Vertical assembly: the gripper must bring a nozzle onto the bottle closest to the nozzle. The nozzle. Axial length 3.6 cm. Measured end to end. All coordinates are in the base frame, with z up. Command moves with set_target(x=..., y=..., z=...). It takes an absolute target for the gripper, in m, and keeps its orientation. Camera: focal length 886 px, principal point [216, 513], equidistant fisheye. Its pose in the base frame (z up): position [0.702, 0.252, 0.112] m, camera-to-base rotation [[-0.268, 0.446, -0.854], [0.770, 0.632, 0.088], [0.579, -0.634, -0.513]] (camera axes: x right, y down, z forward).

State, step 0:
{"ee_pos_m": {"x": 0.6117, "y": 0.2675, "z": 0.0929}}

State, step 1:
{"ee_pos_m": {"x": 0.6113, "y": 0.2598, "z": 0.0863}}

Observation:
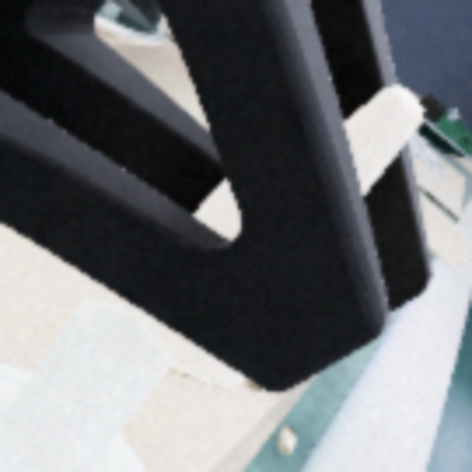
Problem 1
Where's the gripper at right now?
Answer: {"x": 0.6113, "y": 0.2598, "z": 0.0863}

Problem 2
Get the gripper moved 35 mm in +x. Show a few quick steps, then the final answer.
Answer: Now at {"x": 0.6113, "y": 0.2598, "z": 0.0863}
Move by {"x": 0.0350, "y": 0.0000, "z": 0.0000}
x: 0.6113 + 0.0350 = 0.6463
y: 0.2598 + 0.0000 = 0.2598
z: 0.0863 + 0.0000 = 0.0863
=> set_target(x=0.6463, y=0.2598, z=0.0863)
